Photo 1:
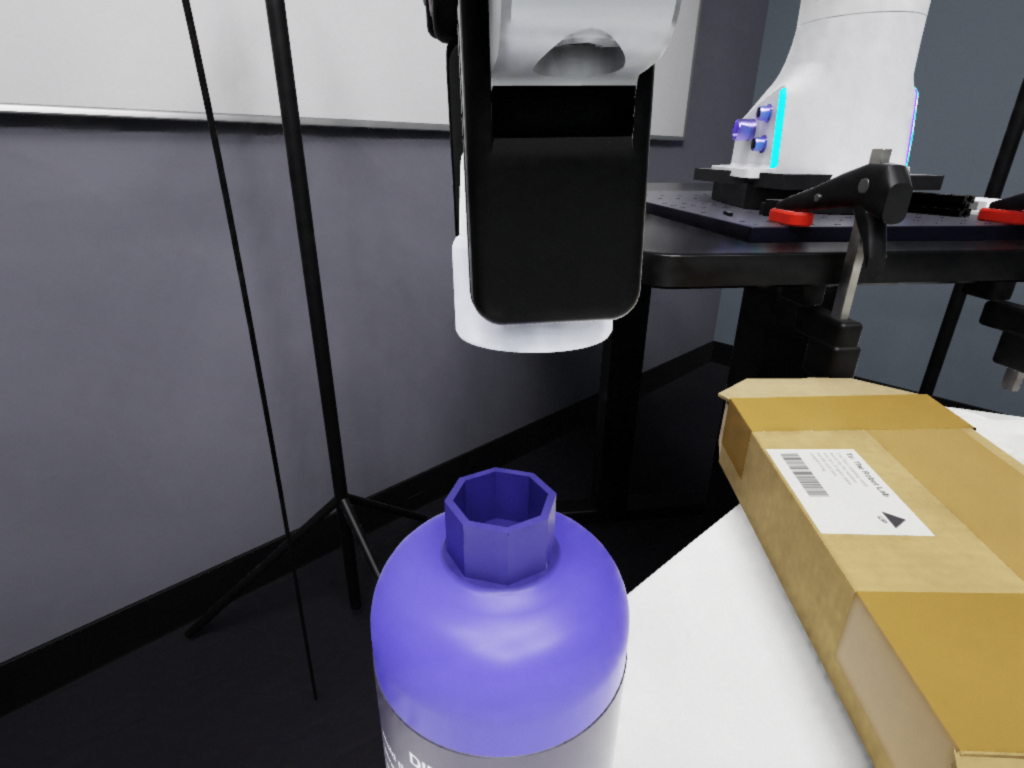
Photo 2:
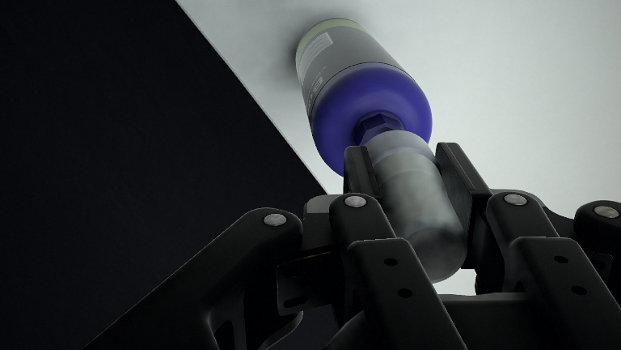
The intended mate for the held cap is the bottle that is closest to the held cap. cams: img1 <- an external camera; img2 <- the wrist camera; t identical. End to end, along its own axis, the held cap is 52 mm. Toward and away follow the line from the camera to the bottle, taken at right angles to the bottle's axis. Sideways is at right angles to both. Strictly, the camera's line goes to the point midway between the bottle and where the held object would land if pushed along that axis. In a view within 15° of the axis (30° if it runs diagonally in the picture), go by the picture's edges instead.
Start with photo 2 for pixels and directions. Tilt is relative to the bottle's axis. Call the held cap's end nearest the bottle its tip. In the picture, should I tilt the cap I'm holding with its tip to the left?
Yes
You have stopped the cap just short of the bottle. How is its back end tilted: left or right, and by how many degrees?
Left, 3°
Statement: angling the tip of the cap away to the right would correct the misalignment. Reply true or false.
false
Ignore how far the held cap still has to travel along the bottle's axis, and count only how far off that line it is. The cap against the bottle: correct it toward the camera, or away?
away
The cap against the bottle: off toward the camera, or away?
toward the camera
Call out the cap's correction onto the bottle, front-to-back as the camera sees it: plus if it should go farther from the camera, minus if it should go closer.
+6 mm
